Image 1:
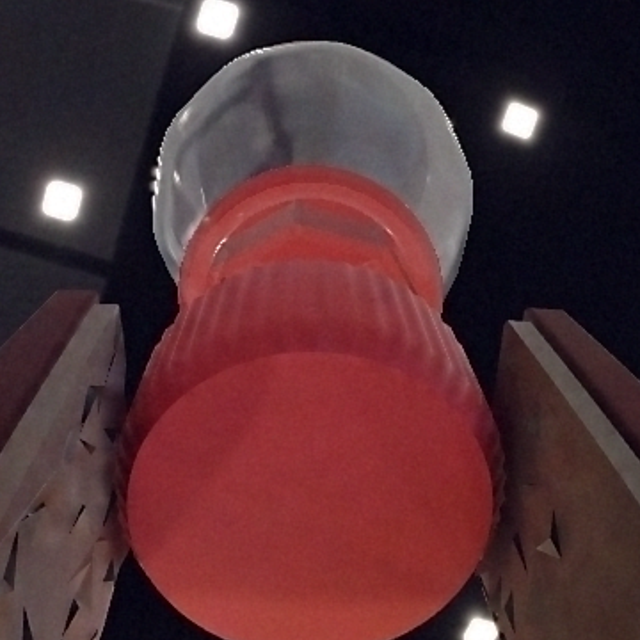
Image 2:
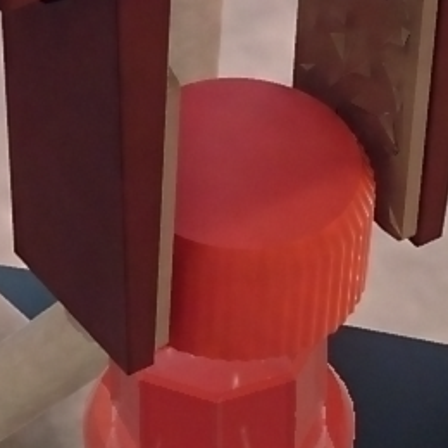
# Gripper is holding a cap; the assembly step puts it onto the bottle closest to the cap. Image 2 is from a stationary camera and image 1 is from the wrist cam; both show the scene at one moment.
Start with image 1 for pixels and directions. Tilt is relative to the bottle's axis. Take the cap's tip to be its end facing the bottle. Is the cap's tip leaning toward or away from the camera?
It's leaning toward the camera.

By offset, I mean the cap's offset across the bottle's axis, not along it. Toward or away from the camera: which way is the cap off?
Away from the camera

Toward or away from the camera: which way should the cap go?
Toward the camera
